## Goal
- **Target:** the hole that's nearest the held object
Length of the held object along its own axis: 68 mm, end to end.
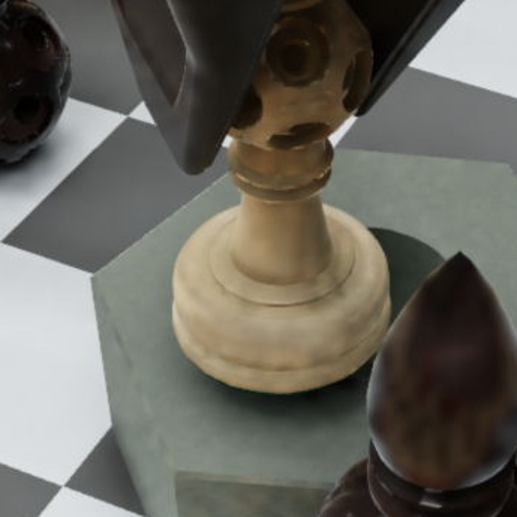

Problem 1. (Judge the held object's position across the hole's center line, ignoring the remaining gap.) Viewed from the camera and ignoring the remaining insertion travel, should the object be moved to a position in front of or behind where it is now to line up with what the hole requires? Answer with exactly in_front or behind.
behind
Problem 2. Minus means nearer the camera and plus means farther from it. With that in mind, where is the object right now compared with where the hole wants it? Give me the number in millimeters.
-8 mm
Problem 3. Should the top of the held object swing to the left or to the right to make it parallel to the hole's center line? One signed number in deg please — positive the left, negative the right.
0
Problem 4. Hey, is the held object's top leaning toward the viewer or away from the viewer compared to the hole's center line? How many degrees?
0°
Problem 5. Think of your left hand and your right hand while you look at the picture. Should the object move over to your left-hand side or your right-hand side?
It should move over to the right-hand side.
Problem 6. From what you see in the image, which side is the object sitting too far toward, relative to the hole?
The left
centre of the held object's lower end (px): [284, 318]
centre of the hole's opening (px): [361, 297]
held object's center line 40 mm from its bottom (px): [278, 75]
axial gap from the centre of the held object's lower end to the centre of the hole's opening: 5 mm
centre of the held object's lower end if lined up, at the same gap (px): [362, 274]
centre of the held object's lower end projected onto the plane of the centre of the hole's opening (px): [284, 341]
